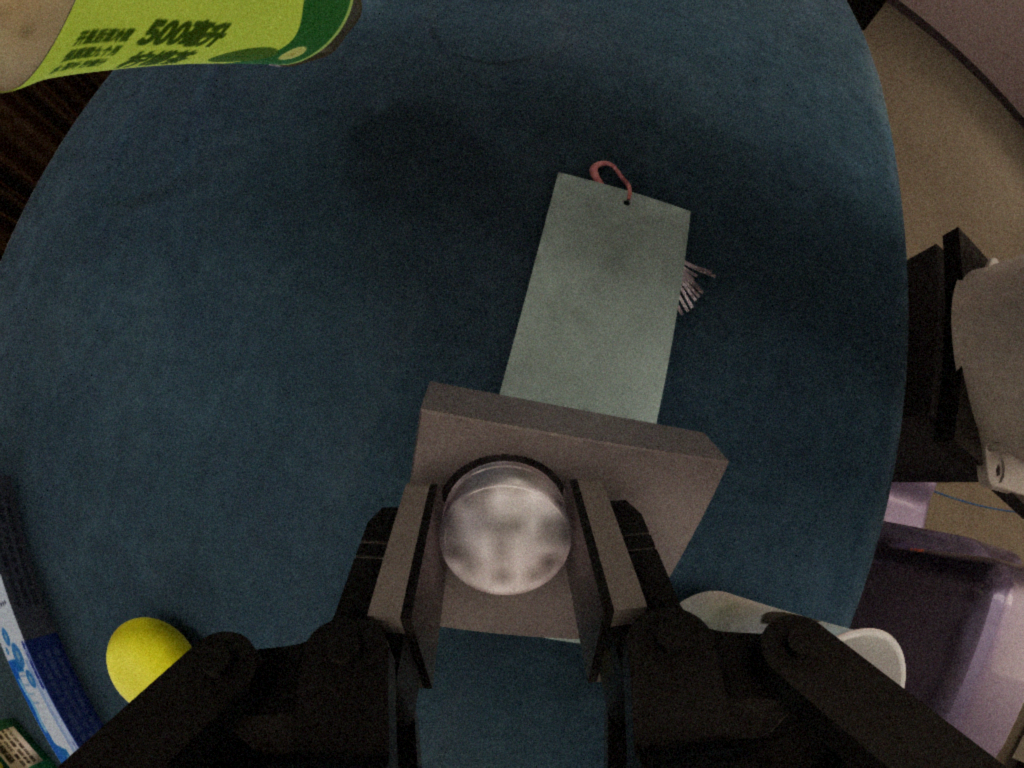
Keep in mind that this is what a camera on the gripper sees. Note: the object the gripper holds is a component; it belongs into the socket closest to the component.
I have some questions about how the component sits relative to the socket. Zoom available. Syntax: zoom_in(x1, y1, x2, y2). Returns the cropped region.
zoom_in(310, 390, 580, 660)
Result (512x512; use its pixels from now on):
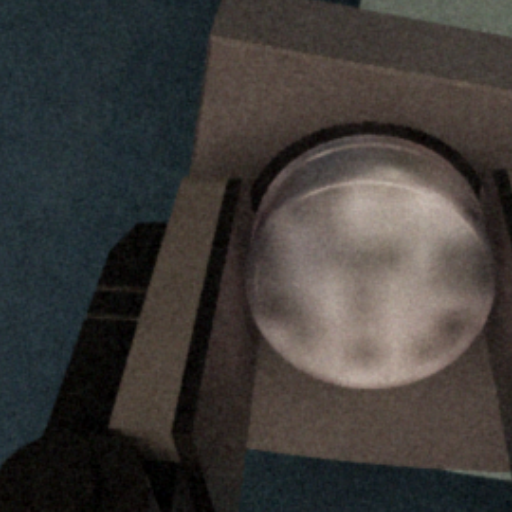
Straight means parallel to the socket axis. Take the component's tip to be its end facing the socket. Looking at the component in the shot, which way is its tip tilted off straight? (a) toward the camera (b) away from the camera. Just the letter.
b
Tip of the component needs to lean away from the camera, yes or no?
No
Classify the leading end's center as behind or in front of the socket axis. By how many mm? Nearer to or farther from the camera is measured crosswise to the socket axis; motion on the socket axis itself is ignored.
In front, 0.5 mm
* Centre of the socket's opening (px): (367, 227)
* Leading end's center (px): (369, 244)
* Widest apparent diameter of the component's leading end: 232 px
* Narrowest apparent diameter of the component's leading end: 207 px
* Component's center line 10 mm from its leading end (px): (370, 282)
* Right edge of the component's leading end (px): (486, 237)
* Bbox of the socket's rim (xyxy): [244, 122, 489, 315]
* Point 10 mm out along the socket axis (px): (370, 280)
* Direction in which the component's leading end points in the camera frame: [-0.02, -0.12, 0.99]
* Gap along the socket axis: 4.0 mm
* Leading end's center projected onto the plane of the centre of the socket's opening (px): (368, 224)
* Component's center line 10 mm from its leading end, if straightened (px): (372, 300)
